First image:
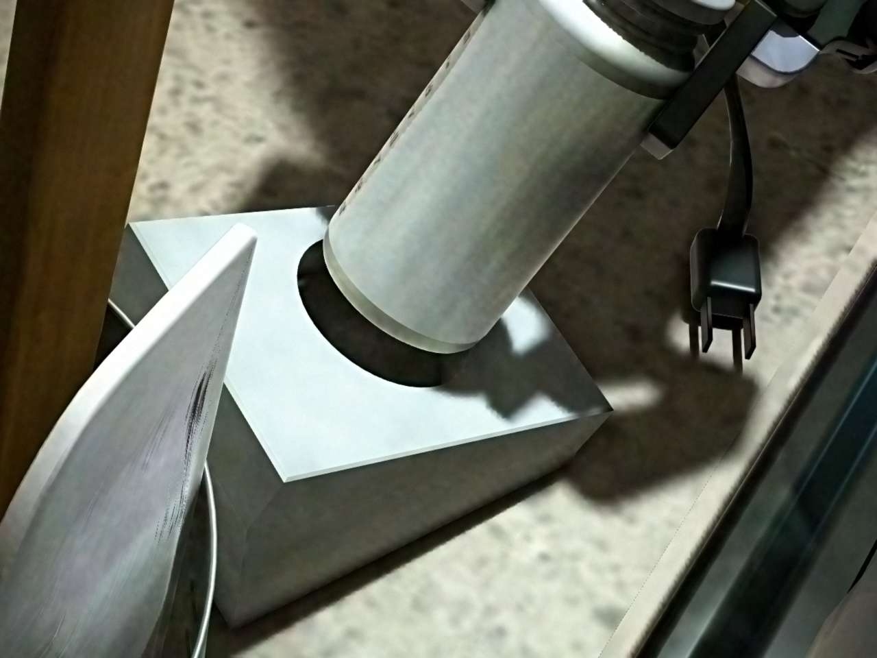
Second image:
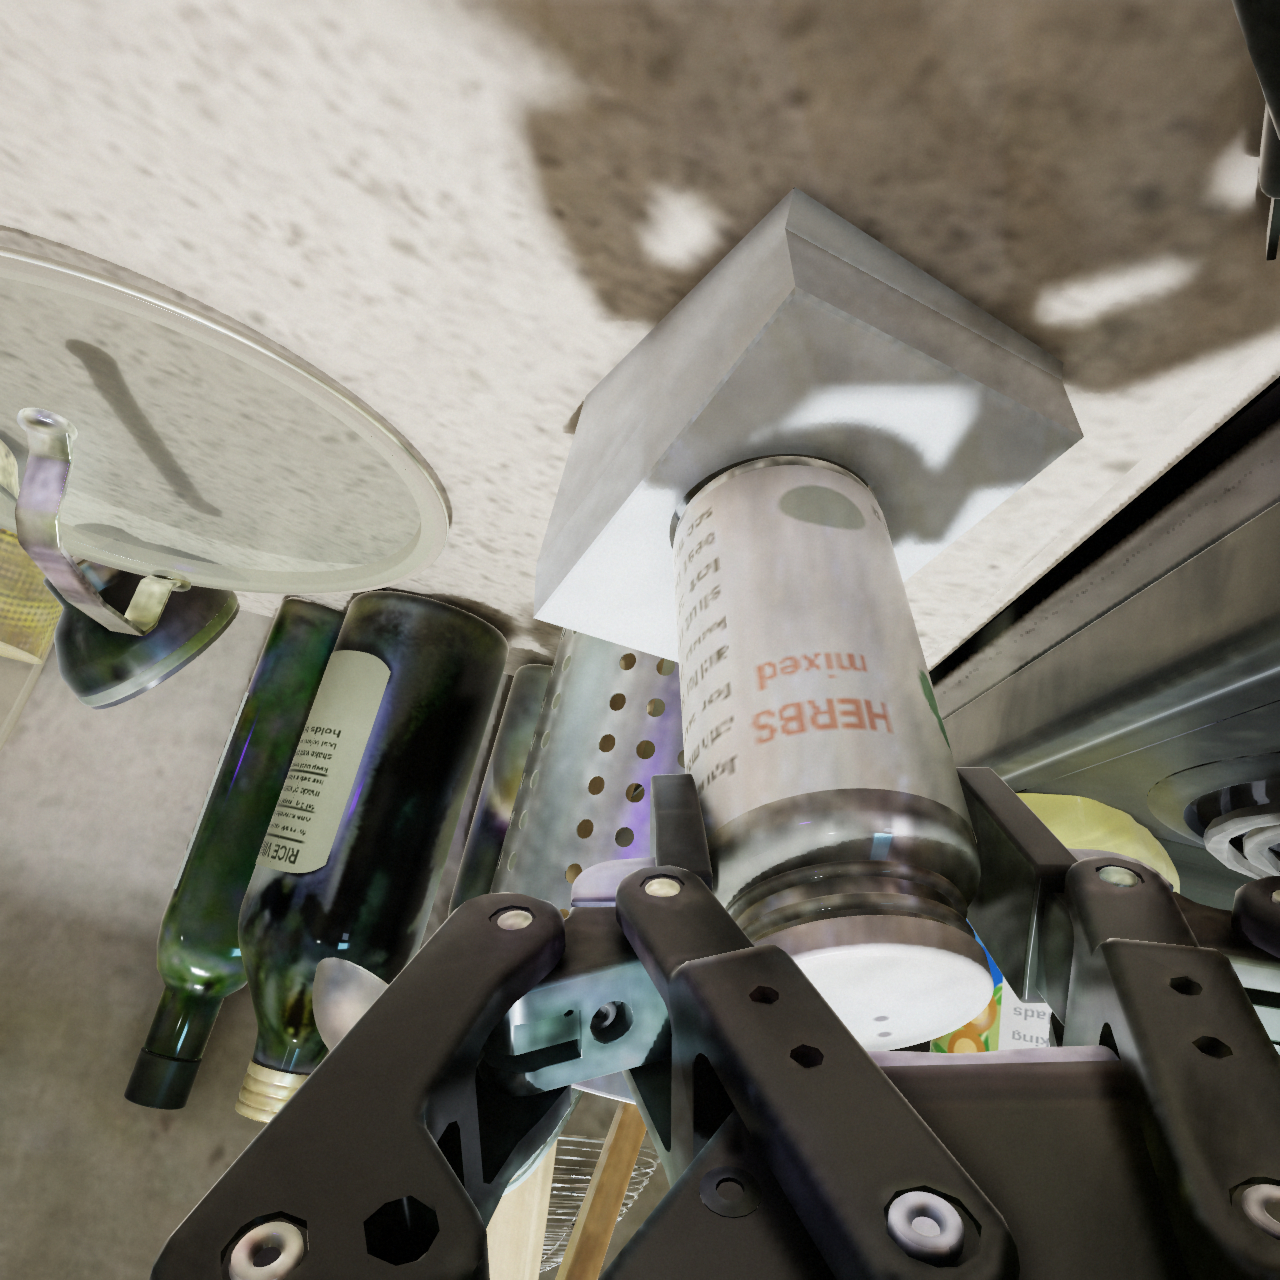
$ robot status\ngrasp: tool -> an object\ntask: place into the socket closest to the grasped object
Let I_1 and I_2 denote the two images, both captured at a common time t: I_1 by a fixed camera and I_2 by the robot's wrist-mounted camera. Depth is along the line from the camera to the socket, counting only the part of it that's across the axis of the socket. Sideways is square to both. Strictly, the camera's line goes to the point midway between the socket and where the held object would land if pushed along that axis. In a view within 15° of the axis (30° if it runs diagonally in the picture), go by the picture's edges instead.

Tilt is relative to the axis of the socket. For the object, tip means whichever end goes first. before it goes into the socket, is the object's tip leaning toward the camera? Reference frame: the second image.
no

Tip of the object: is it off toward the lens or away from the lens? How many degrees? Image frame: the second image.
Away from the lens, 7°

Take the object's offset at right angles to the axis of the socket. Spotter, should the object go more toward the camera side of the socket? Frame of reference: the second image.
No

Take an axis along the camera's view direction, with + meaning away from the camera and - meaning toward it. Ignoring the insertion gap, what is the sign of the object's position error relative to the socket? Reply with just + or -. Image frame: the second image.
-

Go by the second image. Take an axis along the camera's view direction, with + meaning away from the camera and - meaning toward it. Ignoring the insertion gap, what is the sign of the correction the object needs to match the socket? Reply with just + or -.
+
